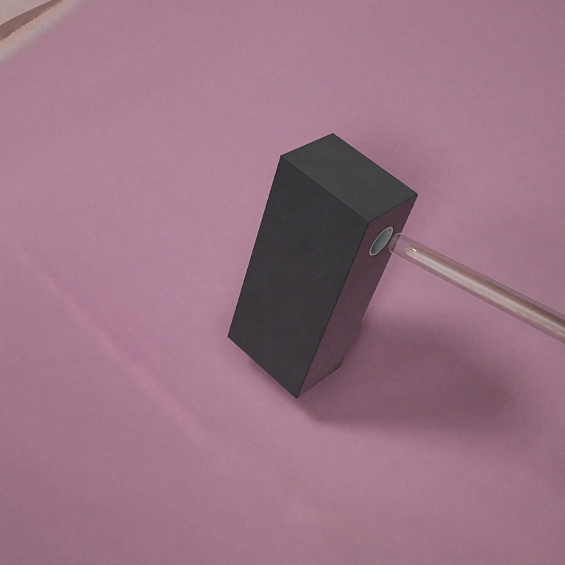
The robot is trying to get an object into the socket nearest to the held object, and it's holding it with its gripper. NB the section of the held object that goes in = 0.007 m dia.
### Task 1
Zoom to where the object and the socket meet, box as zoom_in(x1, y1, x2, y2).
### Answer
zoom_in(340, 170, 470, 300)
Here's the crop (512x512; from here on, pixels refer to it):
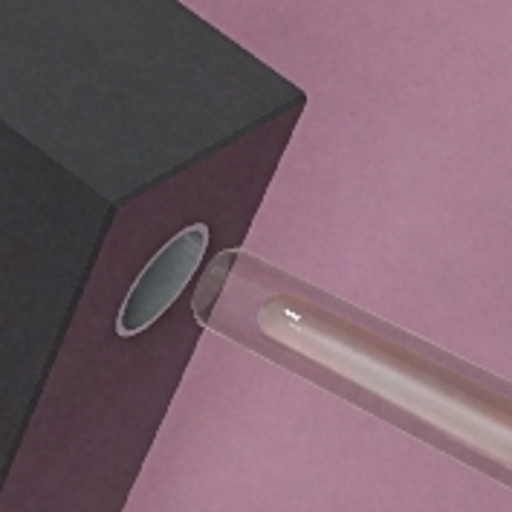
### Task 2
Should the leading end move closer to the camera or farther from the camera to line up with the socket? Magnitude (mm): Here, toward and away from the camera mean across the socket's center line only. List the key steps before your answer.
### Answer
Leading end at (211, 281), socket at (162, 280)
Gap along the axis ≈ 5.3 mm
Pushed straight in, it lands at (159, 242)
Its miss has a component of 25.6 px closer to the camera
Scale that way ≈ 3.99 px/mm
Offset = 25.6 / 3.99 = 6.4 mm
=> 6.4 mm farther
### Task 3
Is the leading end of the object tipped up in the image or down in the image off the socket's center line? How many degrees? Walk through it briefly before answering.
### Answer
Leading end at (211, 281)
20 mm back along its center line: (434, 395)
If it were straight, that would be at (412, 433)
The difference has a component of 43.5 px up in the image
At about 13.31 px/mm, that's 43.5 / 13.31 = 3.3 mm
Its back end leans asin(3.3 / 20) = 9° that way, so its leading end points down in the image
=> 9° down
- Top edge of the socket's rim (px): (200, 231)
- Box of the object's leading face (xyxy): [187, 242, 234, 320]
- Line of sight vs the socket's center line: 72°
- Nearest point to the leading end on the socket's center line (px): (212, 318)
